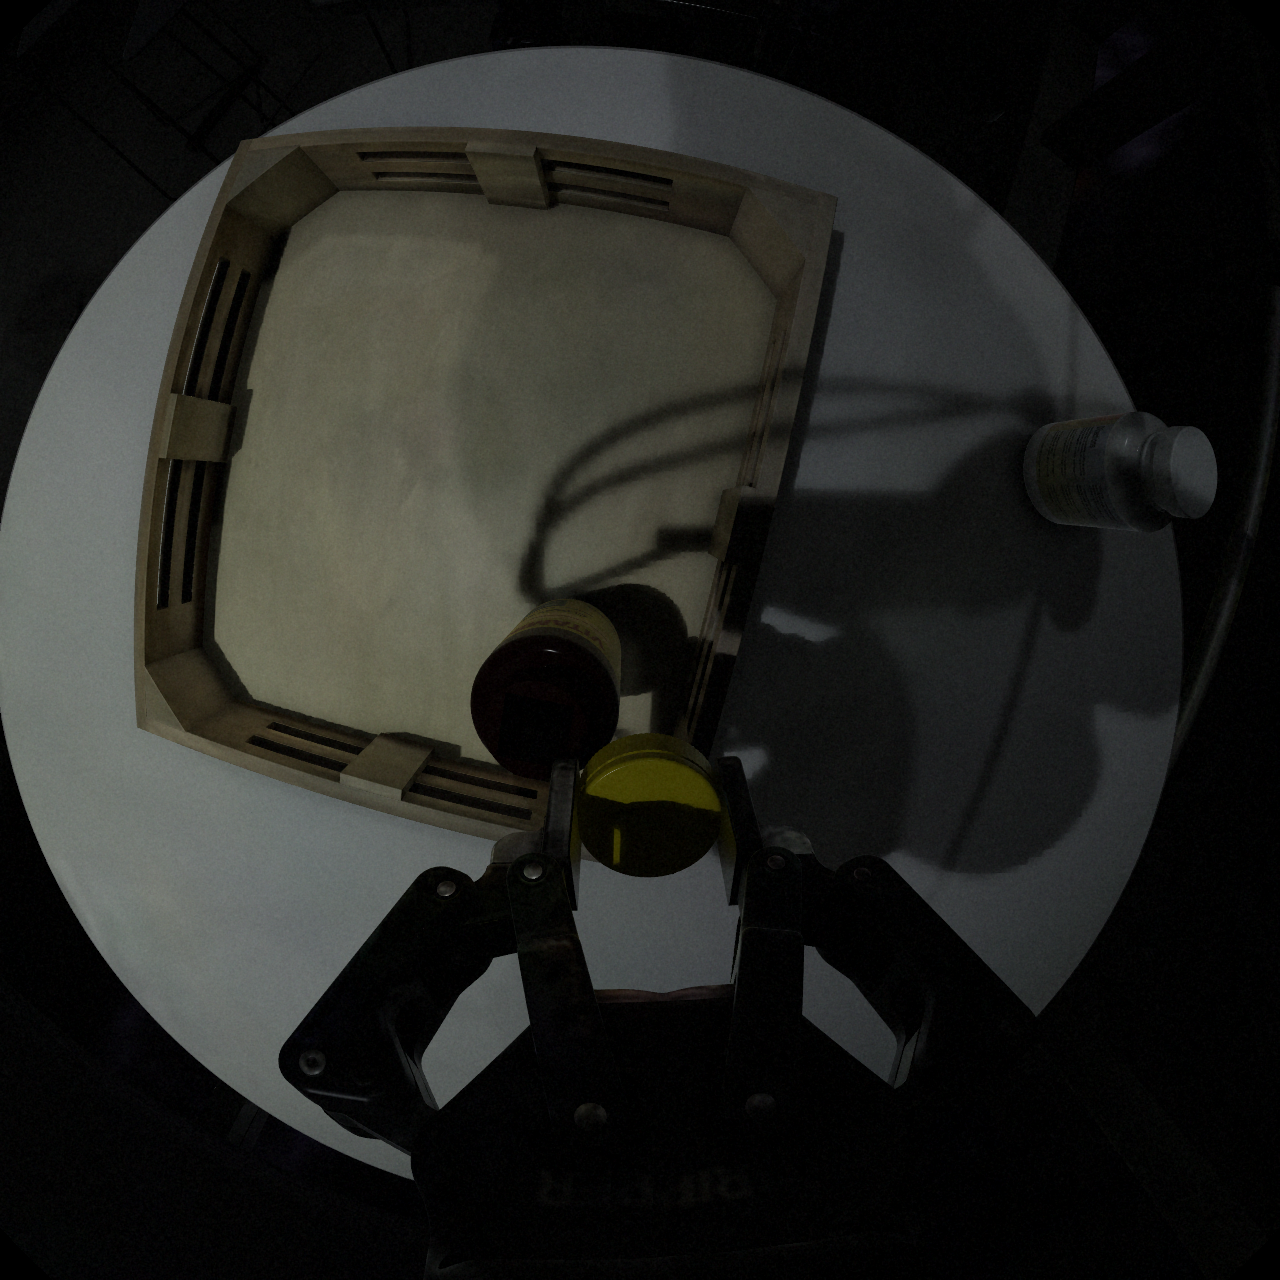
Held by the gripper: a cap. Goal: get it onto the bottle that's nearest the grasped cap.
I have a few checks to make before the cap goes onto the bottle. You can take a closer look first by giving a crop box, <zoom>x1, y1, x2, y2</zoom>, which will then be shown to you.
<zoom>290, 460, 850, 1020</zoom>
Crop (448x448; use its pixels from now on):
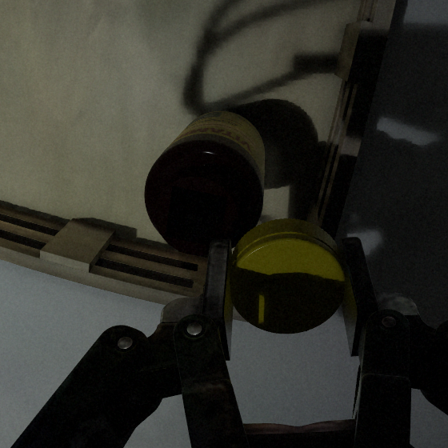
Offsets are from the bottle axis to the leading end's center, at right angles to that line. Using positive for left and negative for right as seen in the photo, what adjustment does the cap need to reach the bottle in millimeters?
+35 mm
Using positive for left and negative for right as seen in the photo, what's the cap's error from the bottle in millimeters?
-35 mm
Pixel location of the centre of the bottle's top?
(195, 217)
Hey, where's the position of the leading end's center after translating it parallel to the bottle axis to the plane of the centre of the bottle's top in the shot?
(284, 250)
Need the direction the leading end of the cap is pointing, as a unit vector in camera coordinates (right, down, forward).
[-0.02, -0.29, 0.96]
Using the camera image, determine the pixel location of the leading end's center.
(286, 267)
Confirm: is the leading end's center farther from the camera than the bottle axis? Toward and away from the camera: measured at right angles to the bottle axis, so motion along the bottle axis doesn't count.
yes
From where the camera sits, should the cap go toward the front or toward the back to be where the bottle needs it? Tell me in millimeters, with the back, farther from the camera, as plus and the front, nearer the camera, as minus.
-9 mm
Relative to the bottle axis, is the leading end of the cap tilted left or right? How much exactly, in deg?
0.7 degrees left
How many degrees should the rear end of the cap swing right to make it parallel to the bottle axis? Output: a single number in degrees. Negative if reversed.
-0.7
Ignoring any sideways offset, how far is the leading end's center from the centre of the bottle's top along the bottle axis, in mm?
15 mm
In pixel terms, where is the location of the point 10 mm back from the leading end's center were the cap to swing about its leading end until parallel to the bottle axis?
(287, 281)
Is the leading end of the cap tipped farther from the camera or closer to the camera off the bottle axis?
closer
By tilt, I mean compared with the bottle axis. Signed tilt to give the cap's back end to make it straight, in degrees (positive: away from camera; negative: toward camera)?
-4.7°
